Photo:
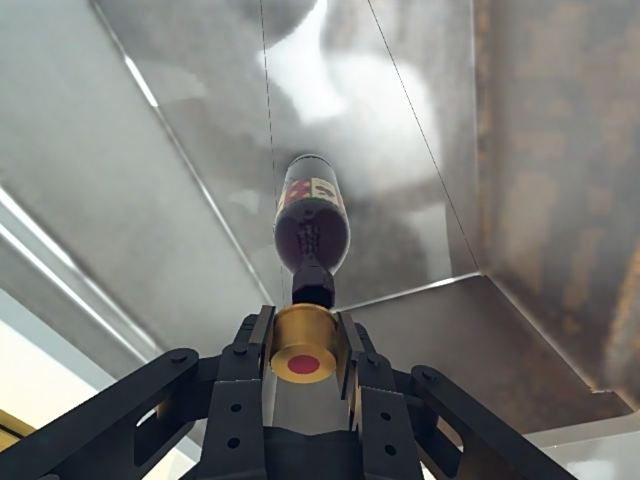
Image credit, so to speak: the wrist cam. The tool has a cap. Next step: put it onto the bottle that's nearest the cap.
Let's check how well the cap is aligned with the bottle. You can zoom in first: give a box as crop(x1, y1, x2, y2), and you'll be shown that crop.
crop(240, 260, 390, 410)
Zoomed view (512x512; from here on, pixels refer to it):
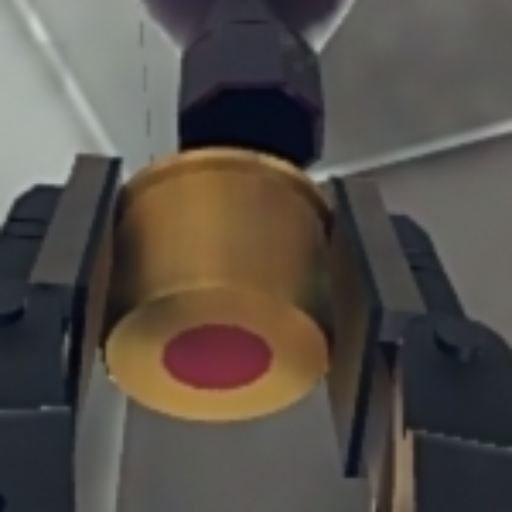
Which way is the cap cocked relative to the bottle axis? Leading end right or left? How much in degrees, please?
1° right
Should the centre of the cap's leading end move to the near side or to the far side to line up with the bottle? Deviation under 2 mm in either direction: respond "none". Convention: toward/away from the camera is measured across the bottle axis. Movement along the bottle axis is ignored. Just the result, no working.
far side
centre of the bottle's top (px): (251, 137)
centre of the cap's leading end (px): (221, 230)
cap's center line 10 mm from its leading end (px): (219, 290)
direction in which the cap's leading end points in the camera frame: [-0.02, -0.53, 0.85]
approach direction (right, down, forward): [-0.04, -0.51, 0.86]
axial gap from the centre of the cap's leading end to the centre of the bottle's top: 22.3 mm
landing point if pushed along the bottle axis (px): (223, 124)
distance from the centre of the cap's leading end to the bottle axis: 5.5 mm
